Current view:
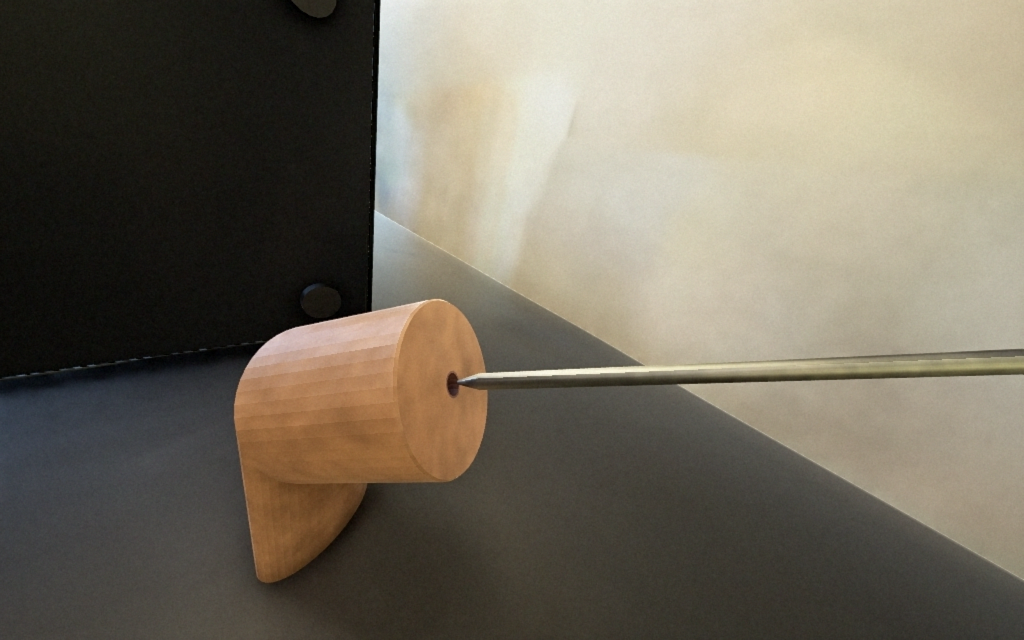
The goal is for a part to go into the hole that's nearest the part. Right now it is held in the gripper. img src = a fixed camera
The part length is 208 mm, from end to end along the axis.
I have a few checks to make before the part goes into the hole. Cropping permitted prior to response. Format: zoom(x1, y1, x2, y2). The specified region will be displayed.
zoom(420, 330, 550, 460)
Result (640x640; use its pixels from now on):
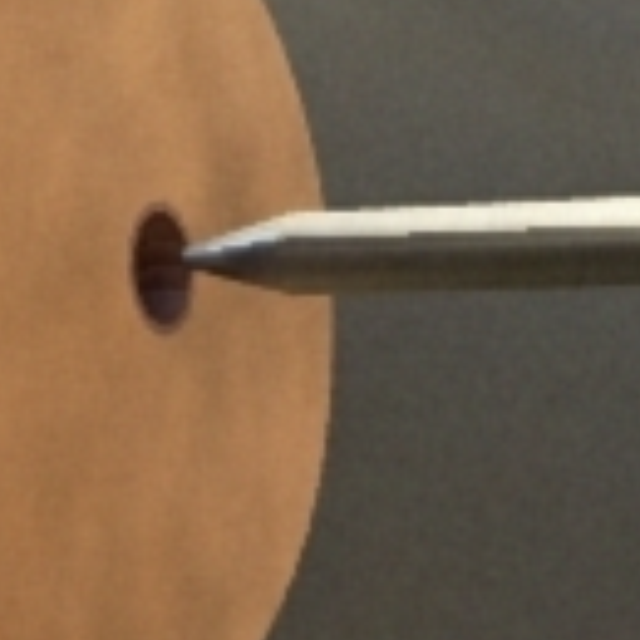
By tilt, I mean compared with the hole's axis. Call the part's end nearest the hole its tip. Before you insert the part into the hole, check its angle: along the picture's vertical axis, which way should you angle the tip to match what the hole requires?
Down
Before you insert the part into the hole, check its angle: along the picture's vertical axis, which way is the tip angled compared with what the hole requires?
Up
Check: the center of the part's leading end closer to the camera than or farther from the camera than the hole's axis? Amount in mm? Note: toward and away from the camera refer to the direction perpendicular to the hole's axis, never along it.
farther, 1.7 mm
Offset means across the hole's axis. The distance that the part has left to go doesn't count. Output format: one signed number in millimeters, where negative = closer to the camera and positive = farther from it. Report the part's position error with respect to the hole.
1.7
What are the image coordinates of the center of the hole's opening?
(163, 267)
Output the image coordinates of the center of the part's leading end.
(187, 258)
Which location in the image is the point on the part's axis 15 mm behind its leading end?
(463, 248)
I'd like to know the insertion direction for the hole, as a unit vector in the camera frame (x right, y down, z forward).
[-0.94, 0.16, 0.30]
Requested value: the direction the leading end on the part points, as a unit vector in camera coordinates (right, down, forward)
[-0.95, 0.09, 0.31]
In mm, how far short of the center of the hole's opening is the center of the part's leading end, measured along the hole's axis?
0.5 mm
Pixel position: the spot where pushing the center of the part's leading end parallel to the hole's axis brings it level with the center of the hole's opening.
(178, 259)
